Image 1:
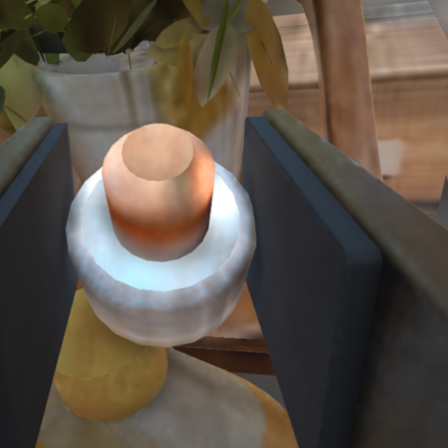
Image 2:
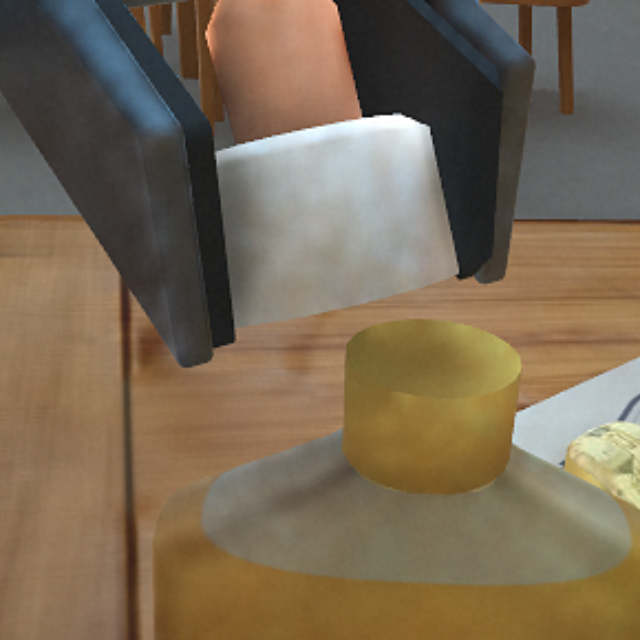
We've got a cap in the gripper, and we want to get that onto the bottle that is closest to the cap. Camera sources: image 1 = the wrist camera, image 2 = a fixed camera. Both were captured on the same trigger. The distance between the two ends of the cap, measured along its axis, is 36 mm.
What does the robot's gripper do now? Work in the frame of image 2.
Swing the cap's top 16.6 degrees right and 17.3 degrees closer to the camera, pivoting on its leading end. Move the cap 13 mm right and 9 mm farther from the camera. Then slide it straight on.
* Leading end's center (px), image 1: (163, 267)
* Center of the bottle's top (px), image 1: (96, 326)
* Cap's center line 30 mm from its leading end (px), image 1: (158, 178)
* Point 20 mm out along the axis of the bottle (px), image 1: (70, 254)
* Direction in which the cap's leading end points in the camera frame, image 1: [0.04, 0.47, 0.88]
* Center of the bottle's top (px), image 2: (434, 356)
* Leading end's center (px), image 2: (340, 297)
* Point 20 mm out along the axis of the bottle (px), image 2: (446, 215)
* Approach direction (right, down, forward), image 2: [-0.10, 0.81, 0.57]
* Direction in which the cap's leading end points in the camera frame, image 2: [0.21, 0.92, 0.32]
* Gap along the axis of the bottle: 12 mm
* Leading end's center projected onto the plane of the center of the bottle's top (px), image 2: (338, 380)
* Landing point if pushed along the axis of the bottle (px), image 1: (172, 308)
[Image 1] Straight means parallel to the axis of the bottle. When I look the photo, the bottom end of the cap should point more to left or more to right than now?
right
